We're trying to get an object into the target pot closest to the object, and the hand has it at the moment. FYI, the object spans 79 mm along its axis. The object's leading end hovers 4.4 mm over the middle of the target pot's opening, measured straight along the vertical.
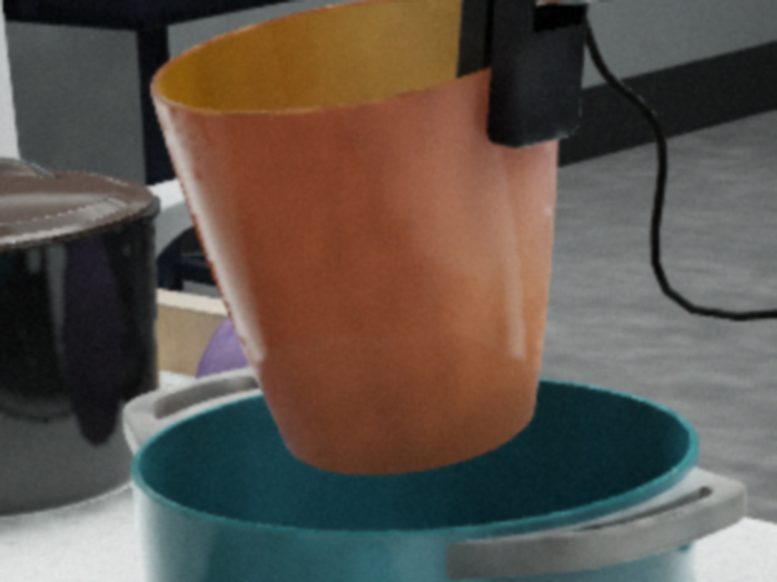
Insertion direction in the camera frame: [0.08, 0.96, 0.26]

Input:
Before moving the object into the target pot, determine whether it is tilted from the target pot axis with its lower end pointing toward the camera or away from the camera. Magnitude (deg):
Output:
Away, 5.7°

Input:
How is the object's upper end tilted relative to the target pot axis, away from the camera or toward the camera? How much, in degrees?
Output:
Toward, 5.7°
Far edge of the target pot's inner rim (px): (408, 378)
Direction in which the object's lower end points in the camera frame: [0.20, 0.92, 0.33]
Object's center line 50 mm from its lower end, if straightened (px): (399, 183)
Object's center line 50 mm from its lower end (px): (372, 192)
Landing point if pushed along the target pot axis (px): (411, 448)

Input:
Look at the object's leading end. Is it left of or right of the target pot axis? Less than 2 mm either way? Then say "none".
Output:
none
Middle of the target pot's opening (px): (411, 448)
